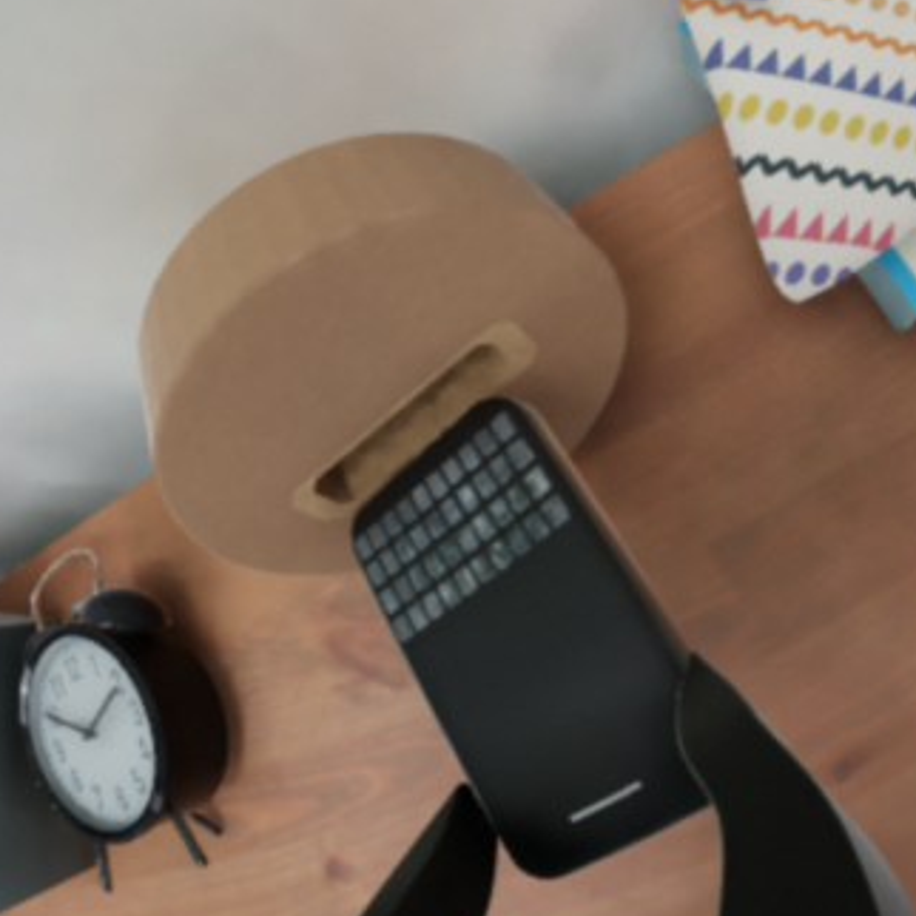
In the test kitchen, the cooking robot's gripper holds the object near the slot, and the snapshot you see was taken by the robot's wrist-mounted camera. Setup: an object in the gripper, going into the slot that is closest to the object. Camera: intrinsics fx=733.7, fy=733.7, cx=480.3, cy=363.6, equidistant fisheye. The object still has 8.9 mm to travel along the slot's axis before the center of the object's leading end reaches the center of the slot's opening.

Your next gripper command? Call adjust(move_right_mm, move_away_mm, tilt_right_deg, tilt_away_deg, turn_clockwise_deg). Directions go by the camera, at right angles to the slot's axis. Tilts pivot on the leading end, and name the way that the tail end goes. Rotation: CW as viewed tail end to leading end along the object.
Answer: adjust(0.0, -2.1, 0, -8, 10)
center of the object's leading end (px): (427, 459)
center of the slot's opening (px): (411, 428)
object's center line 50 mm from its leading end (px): (527, 639)
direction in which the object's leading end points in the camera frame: [-0.46, -0.73, 0.51]
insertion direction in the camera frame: [-0.43, -0.65, 0.63]
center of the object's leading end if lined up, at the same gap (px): (425, 454)
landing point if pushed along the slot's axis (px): (413, 433)
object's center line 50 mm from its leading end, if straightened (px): (522, 632)
